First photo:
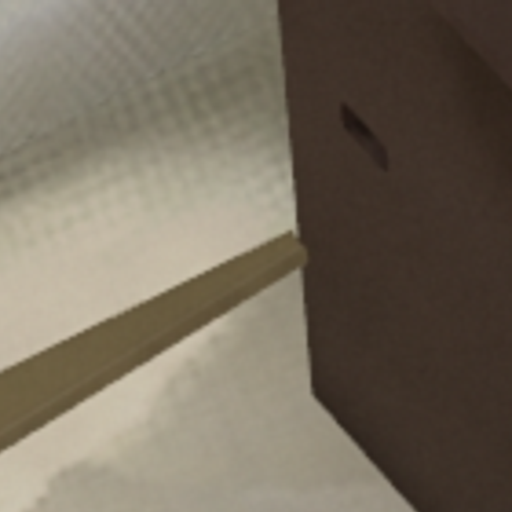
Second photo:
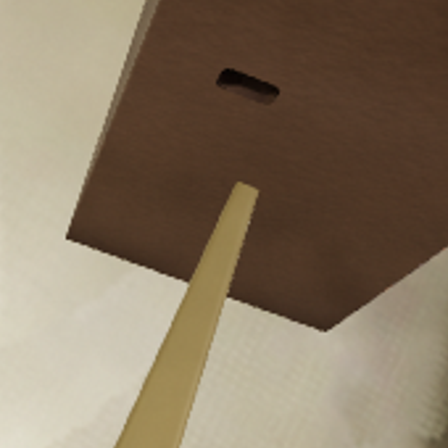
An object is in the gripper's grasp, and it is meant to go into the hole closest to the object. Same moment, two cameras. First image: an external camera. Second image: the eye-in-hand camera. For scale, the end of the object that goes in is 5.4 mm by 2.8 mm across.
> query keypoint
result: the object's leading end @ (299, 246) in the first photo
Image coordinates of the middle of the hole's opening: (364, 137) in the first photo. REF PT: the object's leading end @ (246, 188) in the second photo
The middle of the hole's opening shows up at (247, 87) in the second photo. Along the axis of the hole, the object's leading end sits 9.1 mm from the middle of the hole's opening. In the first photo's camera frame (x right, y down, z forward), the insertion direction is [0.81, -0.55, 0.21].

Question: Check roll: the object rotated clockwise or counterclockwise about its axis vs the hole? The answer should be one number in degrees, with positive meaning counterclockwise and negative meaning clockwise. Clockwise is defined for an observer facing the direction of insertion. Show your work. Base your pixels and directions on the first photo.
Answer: Across its leading end, its midline runs from (291, 235) to (308, 256)
Matched to the hole, that would run from (291, 234) to (308, 257)
So it's rolled about 1° counterclockwise
So: 1
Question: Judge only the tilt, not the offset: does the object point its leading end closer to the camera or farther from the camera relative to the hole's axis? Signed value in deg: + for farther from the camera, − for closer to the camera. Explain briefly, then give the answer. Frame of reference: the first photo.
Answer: Leading end at (299, 246)
20 mm back along its center line: (85, 364)
If it were straight, that would be at (95, 376)
The difference has a component of 2.3 px farther from the camera
At about 3.04 px/mm, that's 2.3 / 3.04 = 0.8 mm
Its back end leans asin(0.8 / 20) = 2° that way, so its leading end points closer to the camera
So: -2
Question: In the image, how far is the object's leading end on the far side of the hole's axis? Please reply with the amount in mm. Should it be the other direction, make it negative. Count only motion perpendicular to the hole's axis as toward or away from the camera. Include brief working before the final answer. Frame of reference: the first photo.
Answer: The first photo: leading end at (299, 246), hole at (364, 137)
The second photo: leading end at (246, 188), hole at (247, 87)
Let g be the gap along the axis, d the offset away from the first photo's camera, and s the offset downward in the first photo
s ≈ 4.5 mm
In the first photo it looks 8.9 mm out along the axis: 0.94 g + 0.33 d = 8.9
In the second photo it looks 2.8 mm across the axis (right is positive): -0.65 d + 0.76 s = 2.8
Solving: g = 9.1 mm, d = 1.0 mm
So: 1.0
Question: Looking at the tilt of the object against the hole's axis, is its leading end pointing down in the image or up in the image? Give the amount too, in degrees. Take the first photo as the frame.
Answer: down, 4 deg
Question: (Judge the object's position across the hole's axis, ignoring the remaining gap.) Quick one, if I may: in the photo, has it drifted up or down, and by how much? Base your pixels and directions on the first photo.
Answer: Down, 4.5 mm
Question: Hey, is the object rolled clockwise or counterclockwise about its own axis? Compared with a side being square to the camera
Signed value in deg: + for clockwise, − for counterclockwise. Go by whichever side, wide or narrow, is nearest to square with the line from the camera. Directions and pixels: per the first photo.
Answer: -33
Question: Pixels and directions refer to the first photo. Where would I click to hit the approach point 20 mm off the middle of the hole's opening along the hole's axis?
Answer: (161, 266)
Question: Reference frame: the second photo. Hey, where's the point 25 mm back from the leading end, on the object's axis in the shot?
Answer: (163, 407)
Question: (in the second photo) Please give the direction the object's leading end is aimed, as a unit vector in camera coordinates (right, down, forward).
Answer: [0.36, -0.90, 0.26]
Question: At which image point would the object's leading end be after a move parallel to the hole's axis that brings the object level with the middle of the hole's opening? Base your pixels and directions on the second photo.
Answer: (268, 113)
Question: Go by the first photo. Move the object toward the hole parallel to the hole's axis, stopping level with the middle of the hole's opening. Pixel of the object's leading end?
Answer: (391, 187)
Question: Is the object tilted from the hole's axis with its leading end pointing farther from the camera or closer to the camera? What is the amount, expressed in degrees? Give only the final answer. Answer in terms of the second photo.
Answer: farther, 1 deg
